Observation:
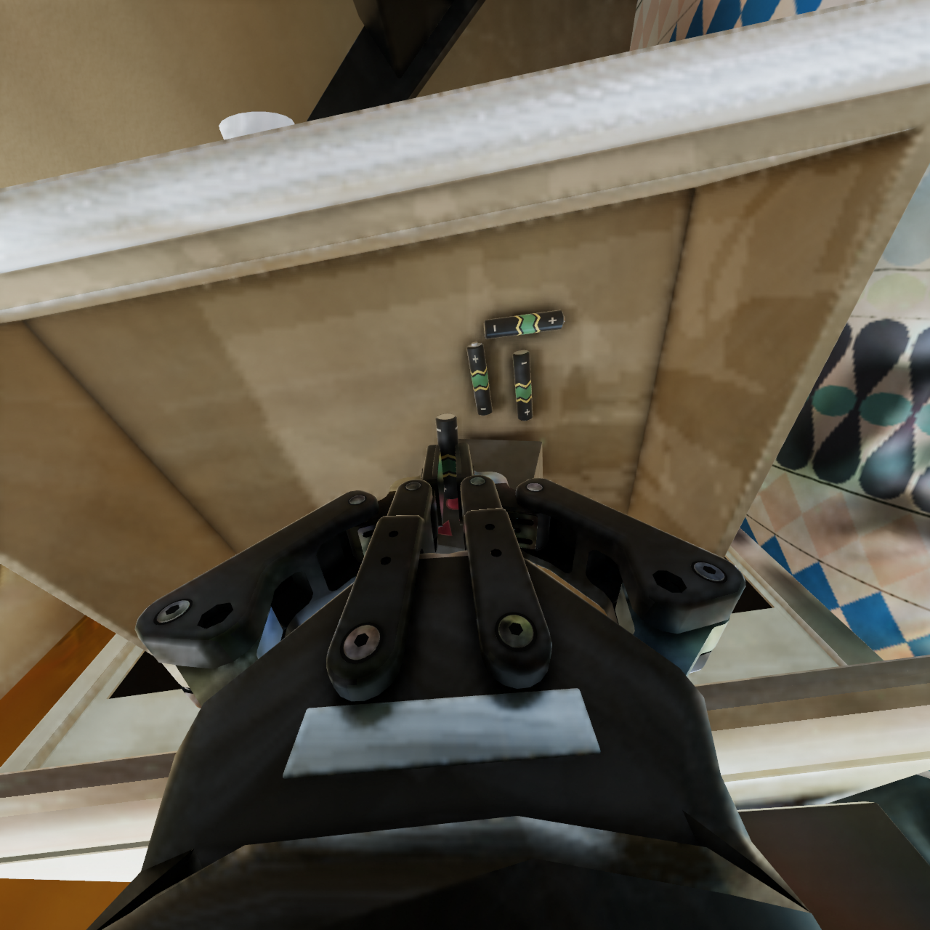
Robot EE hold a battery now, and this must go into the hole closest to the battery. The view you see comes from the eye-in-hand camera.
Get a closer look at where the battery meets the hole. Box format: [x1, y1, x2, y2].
[390, 420, 500, 530]
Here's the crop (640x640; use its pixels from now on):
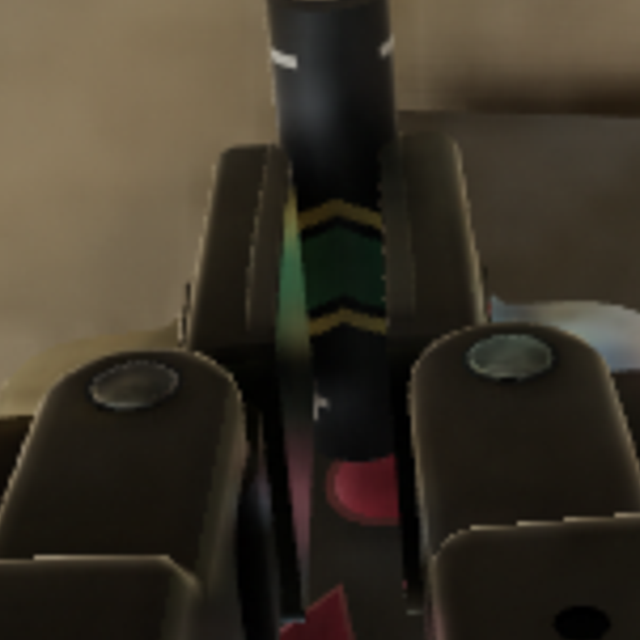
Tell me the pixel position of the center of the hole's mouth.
(394, 475)
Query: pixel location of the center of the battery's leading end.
(363, 448)
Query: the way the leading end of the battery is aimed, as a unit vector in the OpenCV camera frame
[0.05, 0.88, 0.47]
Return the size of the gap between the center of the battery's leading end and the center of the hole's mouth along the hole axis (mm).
2.2 mm
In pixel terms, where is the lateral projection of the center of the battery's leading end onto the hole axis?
(389, 457)
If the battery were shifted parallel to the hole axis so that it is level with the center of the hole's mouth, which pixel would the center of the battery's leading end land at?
(368, 467)
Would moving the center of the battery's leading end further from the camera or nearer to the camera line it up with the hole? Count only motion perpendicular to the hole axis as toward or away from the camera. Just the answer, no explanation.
nearer
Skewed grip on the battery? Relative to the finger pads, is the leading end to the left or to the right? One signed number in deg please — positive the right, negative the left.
0
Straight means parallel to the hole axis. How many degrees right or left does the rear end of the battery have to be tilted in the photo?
8° left.
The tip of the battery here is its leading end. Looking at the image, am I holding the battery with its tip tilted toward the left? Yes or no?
Yes
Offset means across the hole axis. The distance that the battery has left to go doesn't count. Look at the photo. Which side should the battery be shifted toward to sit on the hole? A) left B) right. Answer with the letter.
B
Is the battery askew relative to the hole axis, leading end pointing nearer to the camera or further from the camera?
nearer
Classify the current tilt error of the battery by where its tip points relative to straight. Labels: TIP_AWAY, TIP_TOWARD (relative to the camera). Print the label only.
TIP_TOWARD
